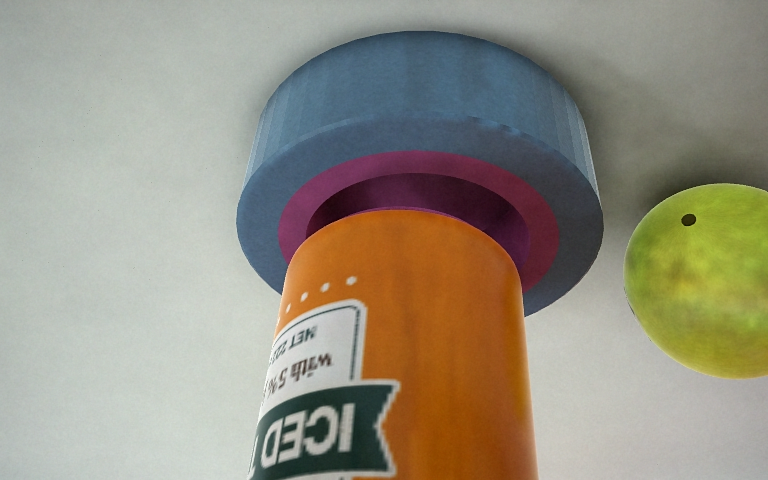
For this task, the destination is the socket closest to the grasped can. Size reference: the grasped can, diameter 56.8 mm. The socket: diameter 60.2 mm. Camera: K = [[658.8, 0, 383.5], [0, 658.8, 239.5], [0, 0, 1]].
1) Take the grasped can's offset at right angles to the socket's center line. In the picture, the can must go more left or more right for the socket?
More right
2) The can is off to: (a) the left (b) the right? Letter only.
a
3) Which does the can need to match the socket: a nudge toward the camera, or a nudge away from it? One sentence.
It needs a nudge away from the camera.
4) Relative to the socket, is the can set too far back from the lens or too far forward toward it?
Too far forward toward the lens, 7.9 mm.
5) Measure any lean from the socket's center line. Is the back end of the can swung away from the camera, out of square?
No
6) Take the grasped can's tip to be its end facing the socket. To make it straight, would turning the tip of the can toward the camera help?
Yes
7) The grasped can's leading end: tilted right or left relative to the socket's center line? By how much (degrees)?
right, 1°
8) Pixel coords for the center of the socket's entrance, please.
(416, 249)
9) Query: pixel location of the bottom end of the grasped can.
(403, 270)
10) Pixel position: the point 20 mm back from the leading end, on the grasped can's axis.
(400, 339)
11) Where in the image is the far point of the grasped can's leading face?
(402, 323)
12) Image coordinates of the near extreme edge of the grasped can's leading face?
(404, 203)
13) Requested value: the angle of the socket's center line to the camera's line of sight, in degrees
53°
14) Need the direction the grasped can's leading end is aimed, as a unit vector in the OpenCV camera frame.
[0.06, -0.77, 0.64]
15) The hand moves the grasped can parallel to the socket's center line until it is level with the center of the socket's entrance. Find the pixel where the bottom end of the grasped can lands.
(405, 231)
